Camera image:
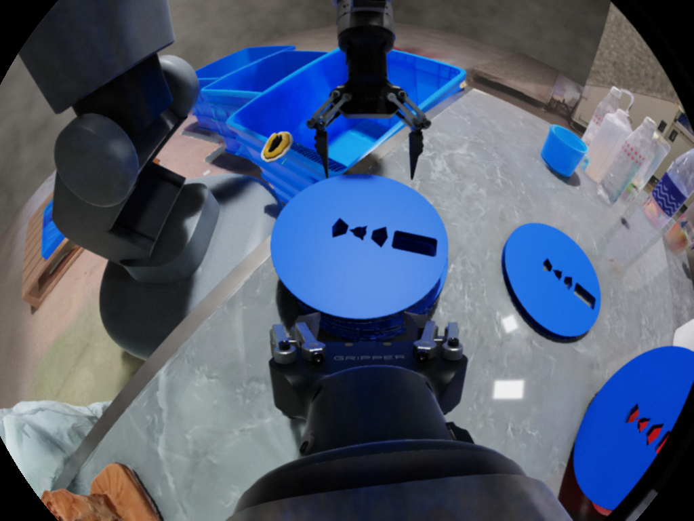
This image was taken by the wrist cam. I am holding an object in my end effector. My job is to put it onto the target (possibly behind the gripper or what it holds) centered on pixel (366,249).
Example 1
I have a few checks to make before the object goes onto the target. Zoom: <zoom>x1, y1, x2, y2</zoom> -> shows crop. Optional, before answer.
<zoom>220, 130, 570, 480</zoom>
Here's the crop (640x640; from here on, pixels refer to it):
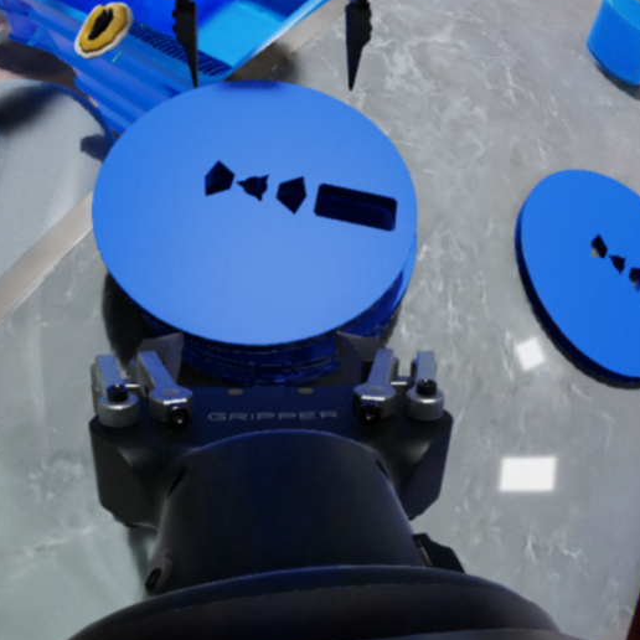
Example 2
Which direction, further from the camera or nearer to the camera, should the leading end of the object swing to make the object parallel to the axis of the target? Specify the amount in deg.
0.5° nearer
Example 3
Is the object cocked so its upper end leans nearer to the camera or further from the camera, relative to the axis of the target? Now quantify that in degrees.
0.5° nearer
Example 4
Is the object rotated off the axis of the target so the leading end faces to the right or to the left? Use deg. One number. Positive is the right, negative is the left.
-0.4
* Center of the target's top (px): (268, 217)
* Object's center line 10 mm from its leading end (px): (255, 187)
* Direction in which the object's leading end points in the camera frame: [0.03, 0.53, 0.85]
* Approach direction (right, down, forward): [0.03, 0.54, 0.84]
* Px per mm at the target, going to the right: 1.7
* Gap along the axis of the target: 17.1 mm
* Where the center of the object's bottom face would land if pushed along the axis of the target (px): (254, 216)
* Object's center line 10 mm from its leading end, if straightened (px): (254, 187)
